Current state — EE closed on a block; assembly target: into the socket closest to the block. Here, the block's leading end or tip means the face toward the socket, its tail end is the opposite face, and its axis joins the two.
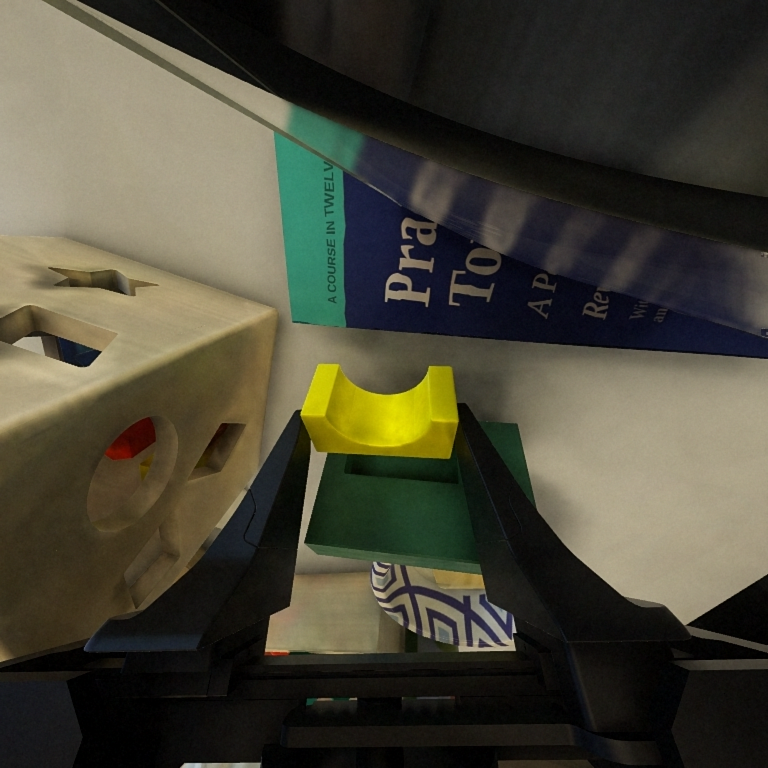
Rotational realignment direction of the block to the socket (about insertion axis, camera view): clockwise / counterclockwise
clockwise

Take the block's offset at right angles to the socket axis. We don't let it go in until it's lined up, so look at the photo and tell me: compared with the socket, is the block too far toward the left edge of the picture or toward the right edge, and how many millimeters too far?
Toward the left edge, 10 mm

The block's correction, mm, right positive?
10 mm

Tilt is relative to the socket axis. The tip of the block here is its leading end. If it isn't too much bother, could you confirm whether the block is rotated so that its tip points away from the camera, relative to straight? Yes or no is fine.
No
